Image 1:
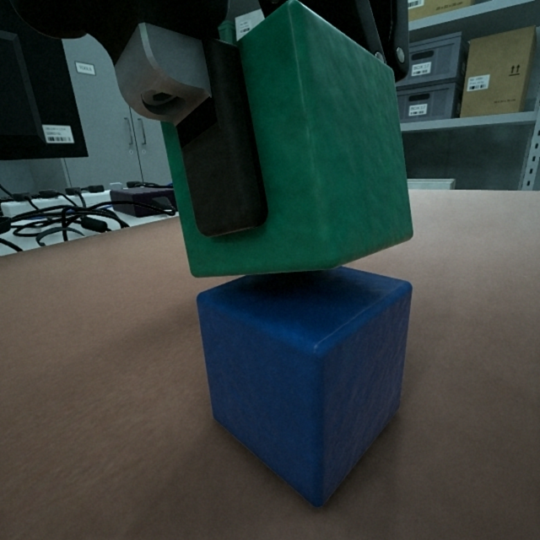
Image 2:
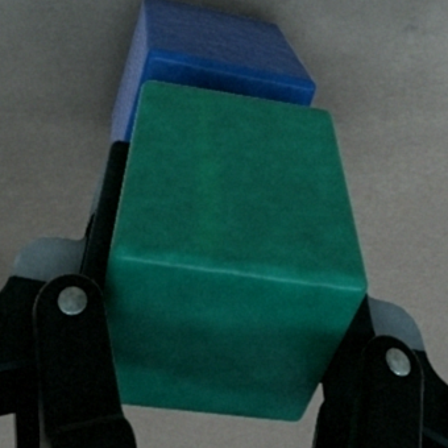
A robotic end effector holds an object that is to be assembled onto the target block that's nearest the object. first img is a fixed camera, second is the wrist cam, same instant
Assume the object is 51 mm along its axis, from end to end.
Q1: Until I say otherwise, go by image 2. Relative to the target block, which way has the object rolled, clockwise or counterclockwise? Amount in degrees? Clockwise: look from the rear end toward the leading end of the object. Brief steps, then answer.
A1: Across its leading end, its midline runs from (130, 147) to (306, 174)
Matched to the target block, that would run from (131, 141) to (304, 179)
So it's rolled about 5° counterclockwise
So: Counterclockwise, 5°
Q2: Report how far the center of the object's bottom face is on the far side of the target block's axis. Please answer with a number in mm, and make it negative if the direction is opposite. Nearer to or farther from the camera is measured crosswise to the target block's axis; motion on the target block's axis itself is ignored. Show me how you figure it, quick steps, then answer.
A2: Image 2: leading end at (219, 161), target block at (213, 144)
Image 1: leading end at (304, 259), target block at (304, 286)
Let g be the gap along the axis, d the offset away from image 2's camera, and s the offset to the right in image 2
s ≈ 0.5 mm
In image 2 it looks 4.6 mm out along the axis: 0.54 g + 0.84 d = 4.6
In image 1 it looks 8.1 mm out along the axis: 0.92 g + 0.08 d - 0.38 s = 8.1
Solving: g = 9.0 mm, d = -0.3 mm
So: -0.3
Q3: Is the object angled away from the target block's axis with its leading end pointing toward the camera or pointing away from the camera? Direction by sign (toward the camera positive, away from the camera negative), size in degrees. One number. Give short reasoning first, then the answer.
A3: Leading end at (219, 161)
50 mm back along its center line: (217, 347)
If it were straight, that would be at (255, 304)
The difference has a component of 36.2 px away from the camera
At about 3.96 px/mm, that's 36.2 / 3.96 = 9.1 mm
Its rear end leans asin(9.1 / 50) = 10° that way, so its leading end points toward the camera
So: 10
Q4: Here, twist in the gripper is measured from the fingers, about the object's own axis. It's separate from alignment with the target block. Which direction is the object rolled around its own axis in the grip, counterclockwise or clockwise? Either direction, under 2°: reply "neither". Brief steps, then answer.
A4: Across its leading end, its midline runs from (130, 147) to (306, 174)
Square in the fingers, that would run from (132, 140) to (303, 181)
So it's rolled about 6° counterclockwise
So: Counterclockwise
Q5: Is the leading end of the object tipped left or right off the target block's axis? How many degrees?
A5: Right, 11°
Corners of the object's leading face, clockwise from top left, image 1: (189, 279), (289, 254), (415, 239), (335, 270)
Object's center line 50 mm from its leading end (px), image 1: (276, 86)
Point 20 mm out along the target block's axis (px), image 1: (303, 223)
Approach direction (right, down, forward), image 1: [0.05, 0.94, 0.34]
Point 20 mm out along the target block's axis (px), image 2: (224, 186)
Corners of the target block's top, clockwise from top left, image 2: (150, 51), (319, 85), (270, 227), (107, 204)
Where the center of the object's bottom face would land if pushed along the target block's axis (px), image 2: (215, 143)
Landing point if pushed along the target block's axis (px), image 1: (304, 287)
